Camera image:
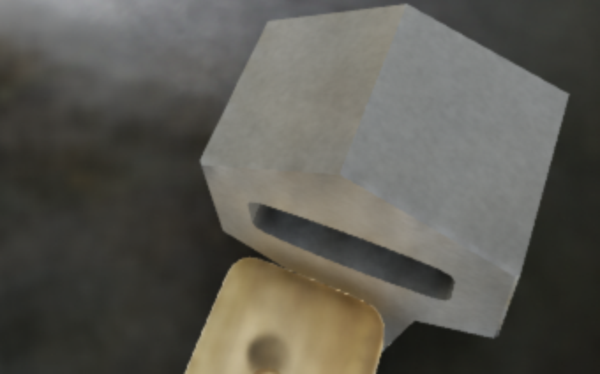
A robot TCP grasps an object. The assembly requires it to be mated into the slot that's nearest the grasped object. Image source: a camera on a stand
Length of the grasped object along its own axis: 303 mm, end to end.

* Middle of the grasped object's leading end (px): [310, 283]
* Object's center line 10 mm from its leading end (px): [289, 340]
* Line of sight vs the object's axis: 73 deg
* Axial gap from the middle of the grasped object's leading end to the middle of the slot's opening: 1.0 mm
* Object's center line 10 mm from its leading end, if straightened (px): [288, 339]
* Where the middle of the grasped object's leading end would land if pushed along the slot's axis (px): [312, 278]
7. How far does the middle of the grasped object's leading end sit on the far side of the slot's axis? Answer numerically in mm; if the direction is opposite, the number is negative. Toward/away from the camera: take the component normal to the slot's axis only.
18.3
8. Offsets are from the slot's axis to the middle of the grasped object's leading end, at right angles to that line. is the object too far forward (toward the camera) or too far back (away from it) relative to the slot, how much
too far back, 18.3 mm
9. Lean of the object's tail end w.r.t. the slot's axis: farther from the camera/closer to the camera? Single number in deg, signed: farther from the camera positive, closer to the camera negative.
1
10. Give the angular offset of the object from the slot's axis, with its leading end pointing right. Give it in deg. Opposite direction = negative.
-1
